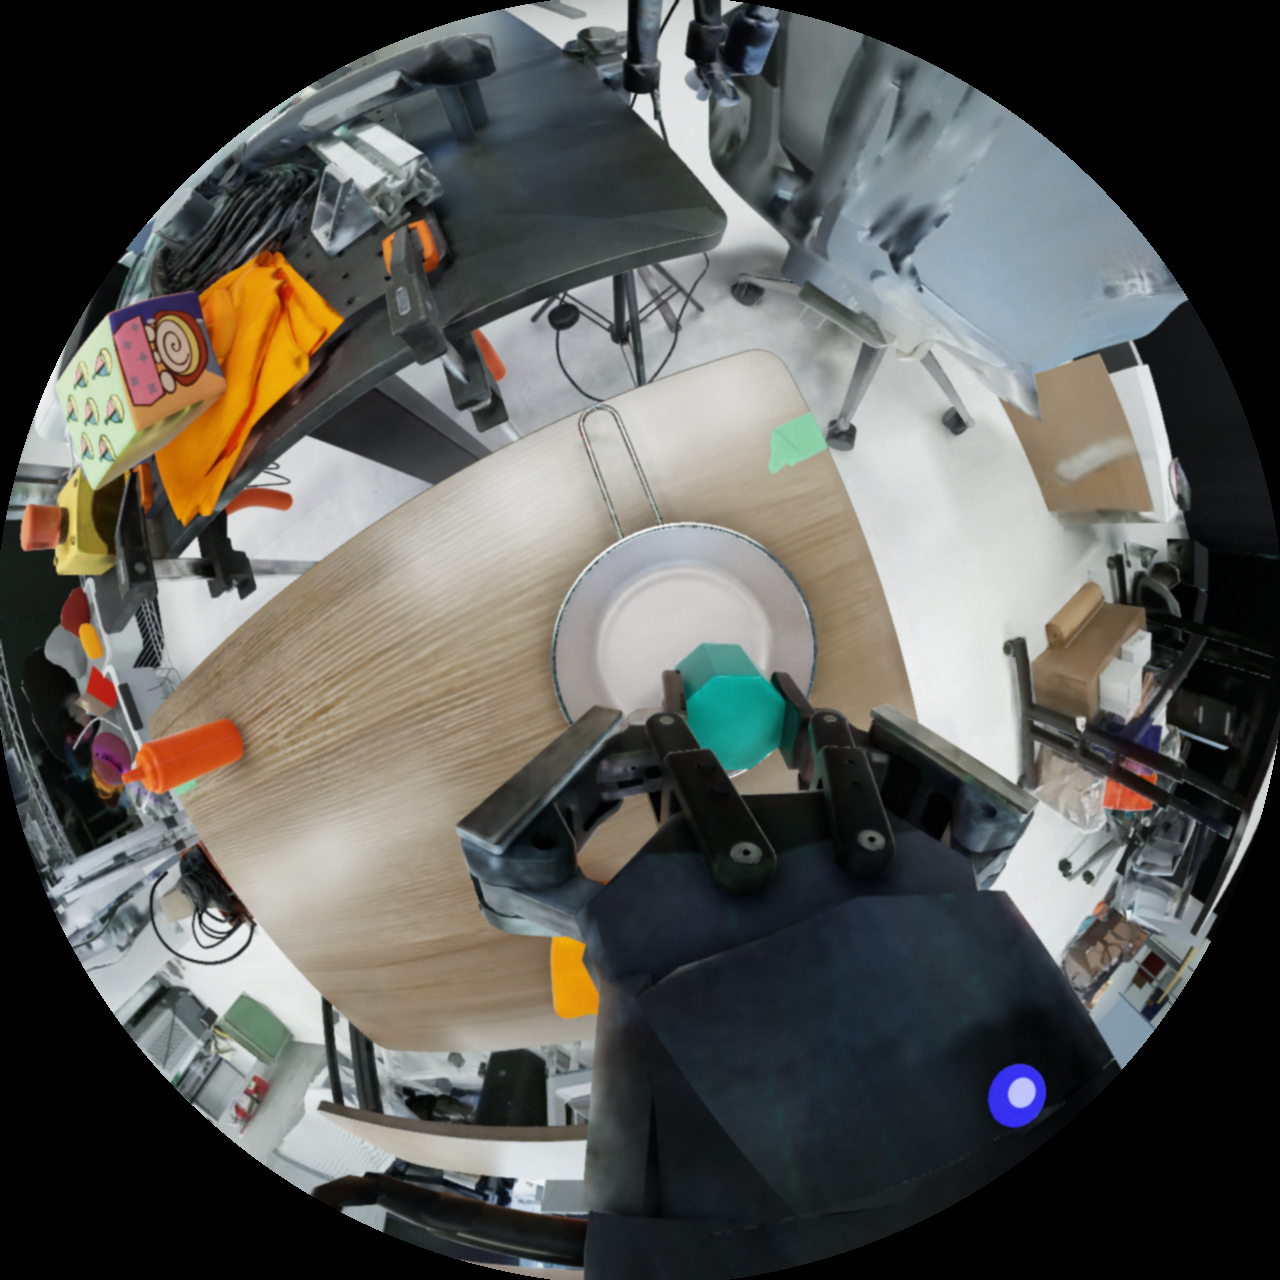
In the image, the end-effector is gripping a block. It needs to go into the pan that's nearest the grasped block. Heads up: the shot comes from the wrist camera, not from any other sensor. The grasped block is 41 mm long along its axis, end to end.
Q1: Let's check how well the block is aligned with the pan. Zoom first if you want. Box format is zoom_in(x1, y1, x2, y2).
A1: zoom_in(420, 470, 910, 960)
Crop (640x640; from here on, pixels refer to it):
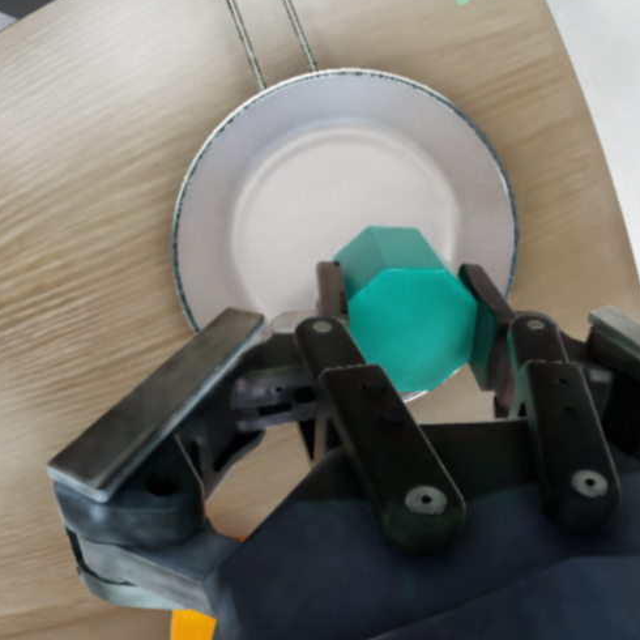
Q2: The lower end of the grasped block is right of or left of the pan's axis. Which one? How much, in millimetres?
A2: Right, 8.1 mm
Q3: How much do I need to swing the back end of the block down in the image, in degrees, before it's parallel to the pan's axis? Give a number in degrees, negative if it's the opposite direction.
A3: -7
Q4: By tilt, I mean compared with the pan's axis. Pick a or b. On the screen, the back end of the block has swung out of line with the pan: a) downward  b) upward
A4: a
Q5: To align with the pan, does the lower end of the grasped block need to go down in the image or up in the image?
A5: Up
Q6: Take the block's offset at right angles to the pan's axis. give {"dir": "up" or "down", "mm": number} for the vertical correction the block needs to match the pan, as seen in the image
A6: {"dir": "up", "mm": 3.5}
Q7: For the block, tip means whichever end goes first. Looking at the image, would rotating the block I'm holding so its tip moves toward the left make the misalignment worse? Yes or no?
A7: No
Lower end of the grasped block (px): (388, 279)
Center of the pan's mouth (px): (352, 252)
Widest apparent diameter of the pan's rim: 337 px
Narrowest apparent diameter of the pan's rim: 327 px
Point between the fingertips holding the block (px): (397, 289)
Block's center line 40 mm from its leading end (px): (410, 331)
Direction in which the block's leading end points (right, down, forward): [0.02, -0.26, 0.97]
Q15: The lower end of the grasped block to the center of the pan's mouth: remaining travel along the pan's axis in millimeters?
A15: Hard to tell from nearly end-on: roughly 18 to 41 mm. A side view would help.
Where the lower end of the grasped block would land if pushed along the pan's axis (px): (373, 260)
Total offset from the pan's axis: 8.8 mm
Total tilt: 7°
